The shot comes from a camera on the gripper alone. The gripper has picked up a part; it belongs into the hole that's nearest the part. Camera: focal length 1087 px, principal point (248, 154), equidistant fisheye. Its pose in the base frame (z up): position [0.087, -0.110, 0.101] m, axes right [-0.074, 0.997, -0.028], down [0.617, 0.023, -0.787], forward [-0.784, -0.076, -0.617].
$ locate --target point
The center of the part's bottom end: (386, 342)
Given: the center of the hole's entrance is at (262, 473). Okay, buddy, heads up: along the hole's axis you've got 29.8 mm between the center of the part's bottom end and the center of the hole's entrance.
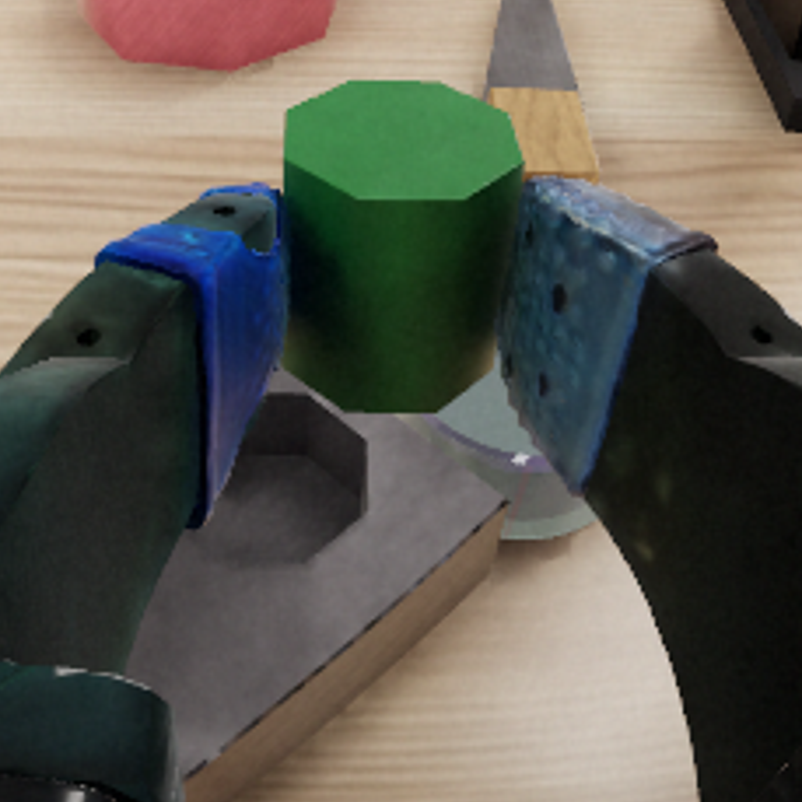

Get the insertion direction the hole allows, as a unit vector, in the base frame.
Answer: [0.00, 0.00, -1.00]
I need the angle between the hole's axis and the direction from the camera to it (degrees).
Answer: 35
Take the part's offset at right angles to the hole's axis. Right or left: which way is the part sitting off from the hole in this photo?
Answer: right
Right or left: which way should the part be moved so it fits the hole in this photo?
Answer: left
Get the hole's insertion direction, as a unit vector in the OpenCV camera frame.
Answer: [0.03, 0.79, 0.62]
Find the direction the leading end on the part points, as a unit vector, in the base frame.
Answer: [0.12, -0.01, -0.99]
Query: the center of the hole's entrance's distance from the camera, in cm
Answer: 15.2 cm
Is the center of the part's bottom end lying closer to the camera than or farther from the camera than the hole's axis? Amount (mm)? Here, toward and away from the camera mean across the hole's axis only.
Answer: 2 mm closer
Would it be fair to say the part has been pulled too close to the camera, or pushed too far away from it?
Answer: pulled
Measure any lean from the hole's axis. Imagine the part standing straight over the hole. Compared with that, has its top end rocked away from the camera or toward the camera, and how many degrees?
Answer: Away from the camera, 7 degrees.
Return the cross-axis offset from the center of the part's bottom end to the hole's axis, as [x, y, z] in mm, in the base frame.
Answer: [-1.7, -15.1, 0.0]
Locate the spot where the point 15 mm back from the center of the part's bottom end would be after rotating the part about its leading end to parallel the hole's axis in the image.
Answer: (394, 248)
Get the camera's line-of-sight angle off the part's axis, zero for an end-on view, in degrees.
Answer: 49
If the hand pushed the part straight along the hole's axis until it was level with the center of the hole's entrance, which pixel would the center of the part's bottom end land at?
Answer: (372, 486)
